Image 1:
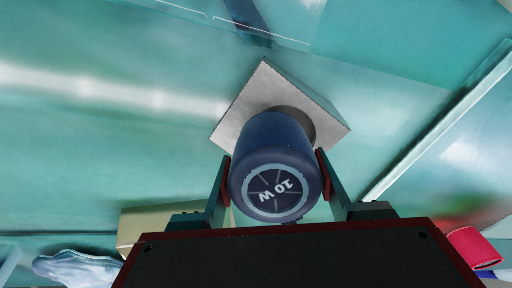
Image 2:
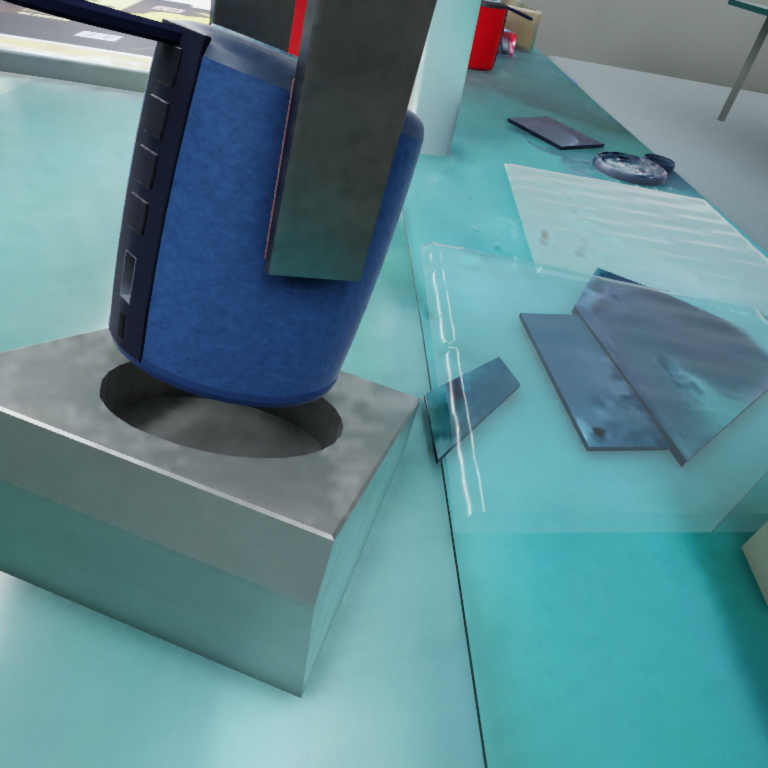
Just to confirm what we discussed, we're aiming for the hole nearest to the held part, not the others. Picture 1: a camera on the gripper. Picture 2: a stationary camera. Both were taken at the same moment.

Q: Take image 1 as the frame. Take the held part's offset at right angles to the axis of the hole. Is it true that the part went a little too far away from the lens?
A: Yes
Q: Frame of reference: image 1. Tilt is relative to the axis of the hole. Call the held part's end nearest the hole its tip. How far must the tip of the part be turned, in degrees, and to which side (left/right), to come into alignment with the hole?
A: 8 degrees, right
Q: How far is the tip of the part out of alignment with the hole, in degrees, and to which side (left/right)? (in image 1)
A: 8 degrees, left
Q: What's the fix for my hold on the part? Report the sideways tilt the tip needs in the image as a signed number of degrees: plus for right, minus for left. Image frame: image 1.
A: 8°
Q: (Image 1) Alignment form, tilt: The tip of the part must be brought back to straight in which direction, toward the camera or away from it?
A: The tip must be brought back 2° toward the camera.
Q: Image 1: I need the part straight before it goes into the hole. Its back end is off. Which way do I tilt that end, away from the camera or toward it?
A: Away from the camera.
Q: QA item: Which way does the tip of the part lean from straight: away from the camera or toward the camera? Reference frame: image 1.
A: The tip leans 2° away from the camera.
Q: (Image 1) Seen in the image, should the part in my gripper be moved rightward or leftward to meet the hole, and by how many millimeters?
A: Rightward, 11.0 mm
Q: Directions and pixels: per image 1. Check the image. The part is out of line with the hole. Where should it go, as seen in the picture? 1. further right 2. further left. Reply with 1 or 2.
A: 1
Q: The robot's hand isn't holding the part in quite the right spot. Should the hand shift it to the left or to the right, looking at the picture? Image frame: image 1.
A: It should shift it to the right.
